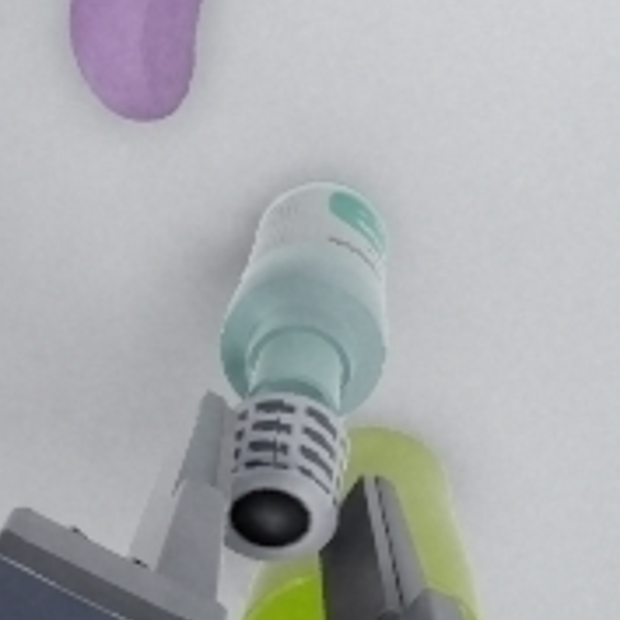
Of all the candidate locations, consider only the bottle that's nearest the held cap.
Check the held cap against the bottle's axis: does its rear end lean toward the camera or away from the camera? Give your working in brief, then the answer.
If it were straight, the held cap would be seen about 32° from end-on
It's seen about 38° from end-on
Its rear end leans 38 - 32 = 6° away from the camera, so its leading end points toward the camera
=> Away
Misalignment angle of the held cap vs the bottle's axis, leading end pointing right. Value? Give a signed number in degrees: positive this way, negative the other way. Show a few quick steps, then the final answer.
Leading end at (282, 445)
20 mm back along its center line: (272, 507)
If it were straight, that would be at (271, 498)
The difference has a component of 2.7 px right
At about 5.26 px/mm, that's 2.7 / 5.26 = 0.5 mm
Its rear end leans asin(0.5 / 20) = 1° that way, so its leading end points left
=> -1
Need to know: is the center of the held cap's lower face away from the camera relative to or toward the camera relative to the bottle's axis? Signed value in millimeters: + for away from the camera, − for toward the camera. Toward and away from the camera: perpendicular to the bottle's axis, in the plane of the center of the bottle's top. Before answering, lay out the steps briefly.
Leading end at (282, 445), bottle at (290, 414)
Gap along the axis ≈ 7.9 mm
Pushed straight on, it lands at (286, 427)
Its miss has a component of 13.6 px away from the camera
Scale that way ≈ 3.97 px/mm
Offset = 13.6 / 3.97 = 3.4 mm
=> 3.4
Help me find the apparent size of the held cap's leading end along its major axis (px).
131 px
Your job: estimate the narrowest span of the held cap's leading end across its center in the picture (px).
102 px
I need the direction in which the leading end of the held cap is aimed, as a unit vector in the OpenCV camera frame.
[0.18, -0.28, 0.94]
